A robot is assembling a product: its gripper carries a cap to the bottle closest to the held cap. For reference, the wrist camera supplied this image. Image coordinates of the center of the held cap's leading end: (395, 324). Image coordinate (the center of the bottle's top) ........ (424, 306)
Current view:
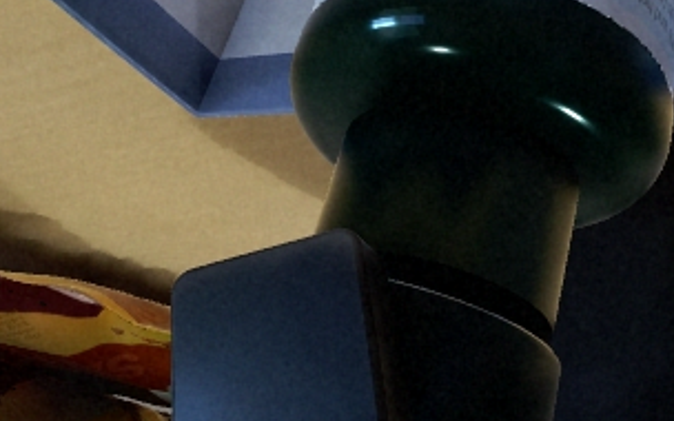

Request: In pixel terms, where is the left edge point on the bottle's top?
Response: (301, 271)

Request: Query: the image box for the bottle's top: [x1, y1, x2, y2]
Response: [302, 249, 552, 355]

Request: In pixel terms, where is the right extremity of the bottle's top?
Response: (551, 341)

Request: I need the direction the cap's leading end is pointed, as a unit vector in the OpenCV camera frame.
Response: [0.27, -0.88, 0.40]

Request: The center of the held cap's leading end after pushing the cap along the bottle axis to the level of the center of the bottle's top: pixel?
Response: (402, 299)

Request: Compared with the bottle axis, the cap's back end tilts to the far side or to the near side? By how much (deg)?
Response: Far side, 4 deg

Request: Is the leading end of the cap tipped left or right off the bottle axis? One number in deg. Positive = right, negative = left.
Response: -1

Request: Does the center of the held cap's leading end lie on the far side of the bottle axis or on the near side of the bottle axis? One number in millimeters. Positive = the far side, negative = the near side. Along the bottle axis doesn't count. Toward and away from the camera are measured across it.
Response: 0
